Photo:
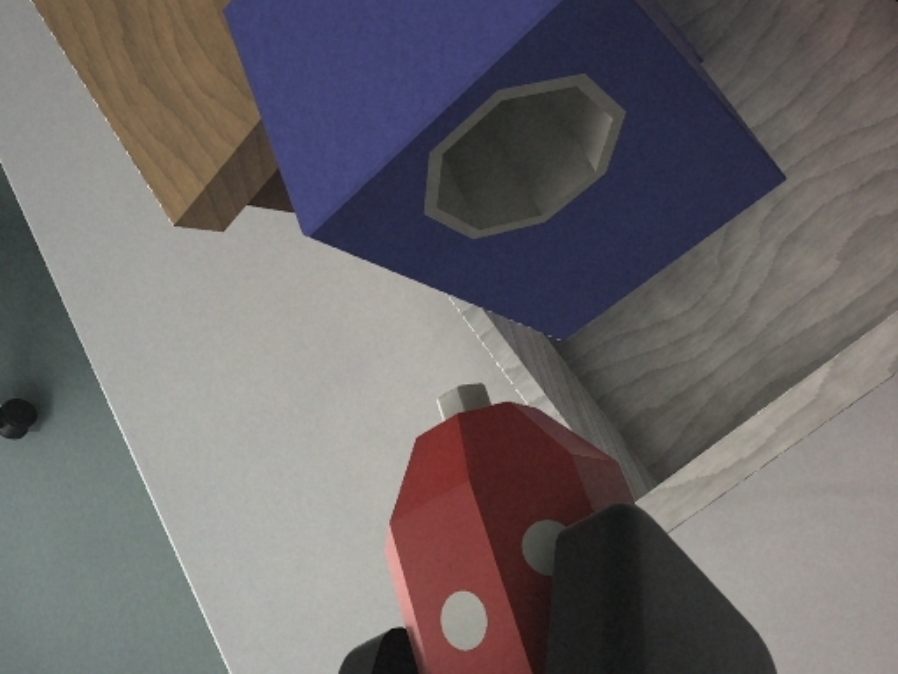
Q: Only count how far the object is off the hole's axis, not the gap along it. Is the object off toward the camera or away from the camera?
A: toward the camera
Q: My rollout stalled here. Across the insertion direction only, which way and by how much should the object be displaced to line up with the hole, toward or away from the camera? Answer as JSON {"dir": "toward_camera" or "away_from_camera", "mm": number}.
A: {"dir": "away_from_camera", "mm": 10.9}
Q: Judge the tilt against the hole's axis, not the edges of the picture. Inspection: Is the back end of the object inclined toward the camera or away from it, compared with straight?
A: The back end is inclined 3° away from the camera.
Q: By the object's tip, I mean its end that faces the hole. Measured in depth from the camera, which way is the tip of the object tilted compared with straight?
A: Toward the camera
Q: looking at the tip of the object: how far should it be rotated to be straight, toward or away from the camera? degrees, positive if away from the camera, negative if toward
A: +3°
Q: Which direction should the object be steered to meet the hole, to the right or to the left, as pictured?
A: It should be steered to the right.
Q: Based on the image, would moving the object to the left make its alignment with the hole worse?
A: Yes
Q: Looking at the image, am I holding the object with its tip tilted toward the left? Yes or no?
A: No
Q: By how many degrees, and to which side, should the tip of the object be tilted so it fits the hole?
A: 5° to the left
